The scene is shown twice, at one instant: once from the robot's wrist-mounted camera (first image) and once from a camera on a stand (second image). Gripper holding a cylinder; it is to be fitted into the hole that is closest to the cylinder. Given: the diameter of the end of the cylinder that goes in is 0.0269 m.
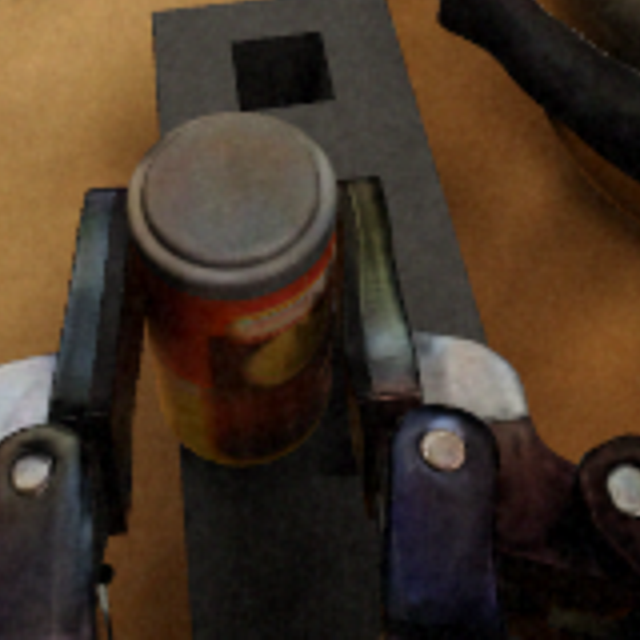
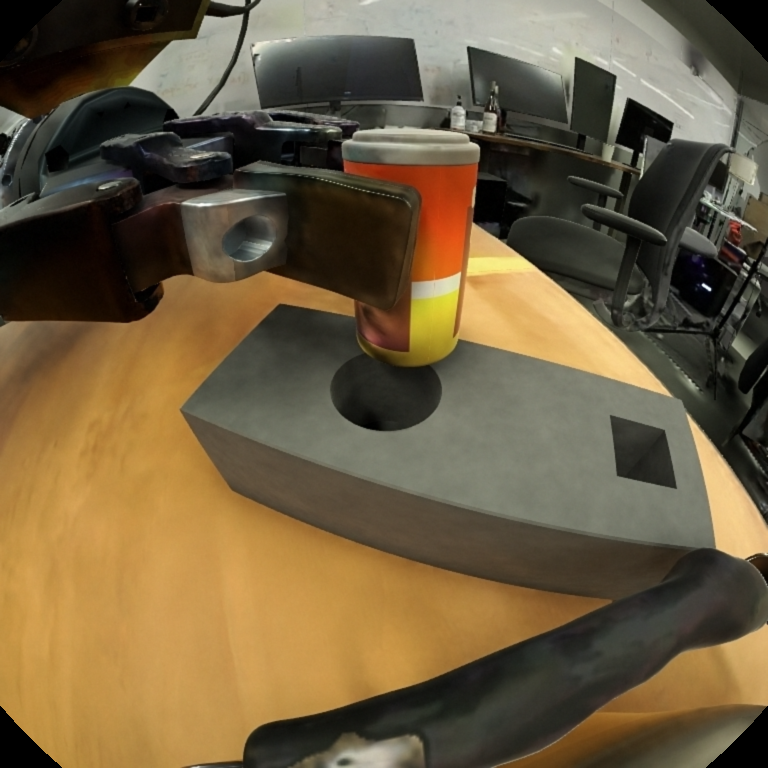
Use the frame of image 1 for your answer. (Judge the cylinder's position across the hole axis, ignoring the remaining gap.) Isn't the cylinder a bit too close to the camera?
Yes
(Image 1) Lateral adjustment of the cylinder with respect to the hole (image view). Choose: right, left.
Right
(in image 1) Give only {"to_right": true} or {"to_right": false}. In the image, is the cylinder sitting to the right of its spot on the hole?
{"to_right": false}
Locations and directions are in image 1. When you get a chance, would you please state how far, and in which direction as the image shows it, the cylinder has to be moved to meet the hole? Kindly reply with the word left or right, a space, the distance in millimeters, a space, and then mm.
right 14.7 mm
